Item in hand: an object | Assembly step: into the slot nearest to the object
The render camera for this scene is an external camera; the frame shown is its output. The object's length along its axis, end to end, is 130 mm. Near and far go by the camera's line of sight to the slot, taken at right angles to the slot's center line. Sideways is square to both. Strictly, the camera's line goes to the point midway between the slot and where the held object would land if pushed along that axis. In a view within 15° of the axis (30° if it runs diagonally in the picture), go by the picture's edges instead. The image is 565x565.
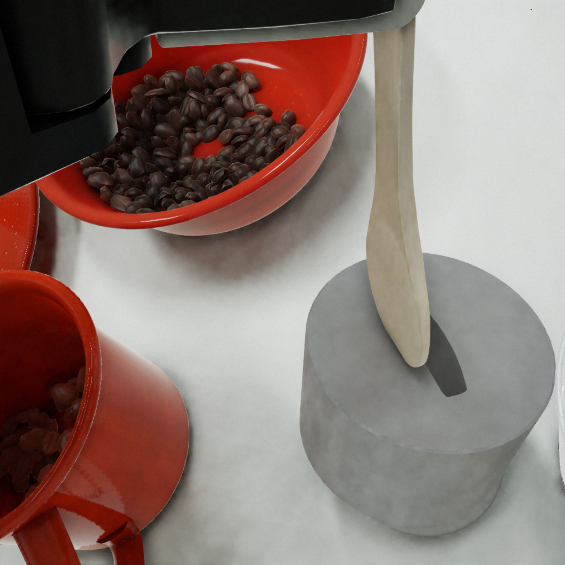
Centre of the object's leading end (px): (399, 344)
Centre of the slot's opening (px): (428, 338)
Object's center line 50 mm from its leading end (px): (395, 188)
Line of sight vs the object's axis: 38 deg

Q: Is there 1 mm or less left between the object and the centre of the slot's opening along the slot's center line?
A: Yes
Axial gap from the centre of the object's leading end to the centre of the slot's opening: 1 mm
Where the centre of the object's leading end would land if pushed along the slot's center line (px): (399, 346)
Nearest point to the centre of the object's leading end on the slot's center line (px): (429, 336)

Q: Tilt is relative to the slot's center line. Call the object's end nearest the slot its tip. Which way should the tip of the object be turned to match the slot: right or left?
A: Left

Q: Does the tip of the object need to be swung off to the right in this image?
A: No.

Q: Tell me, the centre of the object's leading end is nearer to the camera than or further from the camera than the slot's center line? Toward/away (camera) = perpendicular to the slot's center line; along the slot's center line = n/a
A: Nearer

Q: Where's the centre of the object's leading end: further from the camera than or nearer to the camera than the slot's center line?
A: Nearer
